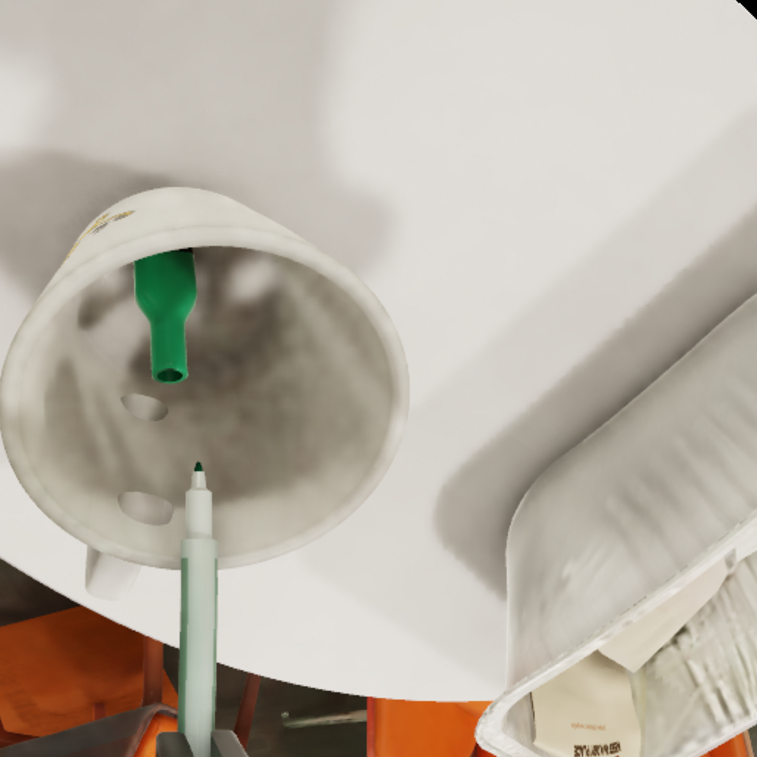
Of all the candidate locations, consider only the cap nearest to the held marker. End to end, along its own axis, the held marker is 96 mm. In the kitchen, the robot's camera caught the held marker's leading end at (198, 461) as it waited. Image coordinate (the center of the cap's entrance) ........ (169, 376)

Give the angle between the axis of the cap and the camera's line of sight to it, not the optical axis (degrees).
62

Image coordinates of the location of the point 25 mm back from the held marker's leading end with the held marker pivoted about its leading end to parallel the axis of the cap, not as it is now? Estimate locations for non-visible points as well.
(202, 551)

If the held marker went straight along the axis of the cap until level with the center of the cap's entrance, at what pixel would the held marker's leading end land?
(193, 374)

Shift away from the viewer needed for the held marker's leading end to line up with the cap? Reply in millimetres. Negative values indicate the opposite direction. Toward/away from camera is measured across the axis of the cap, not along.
0.6

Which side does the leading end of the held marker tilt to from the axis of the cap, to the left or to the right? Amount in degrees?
2 degrees right

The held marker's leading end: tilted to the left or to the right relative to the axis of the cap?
Right

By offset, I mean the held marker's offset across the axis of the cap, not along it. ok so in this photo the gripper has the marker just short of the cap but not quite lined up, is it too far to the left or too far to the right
too far to the right

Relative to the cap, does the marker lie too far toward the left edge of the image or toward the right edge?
It lies too far toward the right edge.

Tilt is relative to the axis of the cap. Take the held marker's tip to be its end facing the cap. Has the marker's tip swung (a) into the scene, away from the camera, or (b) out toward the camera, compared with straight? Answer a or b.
b

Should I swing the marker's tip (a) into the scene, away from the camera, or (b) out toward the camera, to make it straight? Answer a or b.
a

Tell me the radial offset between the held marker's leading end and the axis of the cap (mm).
6.8
